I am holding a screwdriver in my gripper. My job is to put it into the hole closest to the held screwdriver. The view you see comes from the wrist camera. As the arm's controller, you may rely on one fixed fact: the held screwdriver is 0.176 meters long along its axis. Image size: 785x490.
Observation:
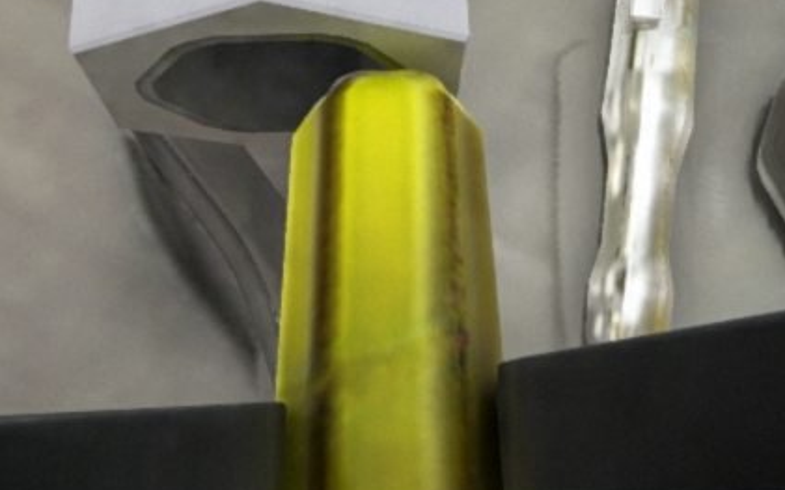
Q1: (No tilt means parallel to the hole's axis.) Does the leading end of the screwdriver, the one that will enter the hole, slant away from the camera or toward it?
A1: away
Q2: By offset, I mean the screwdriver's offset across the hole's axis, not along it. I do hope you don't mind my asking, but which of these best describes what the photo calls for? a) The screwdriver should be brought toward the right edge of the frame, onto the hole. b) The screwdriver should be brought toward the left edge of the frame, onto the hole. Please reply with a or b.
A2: b
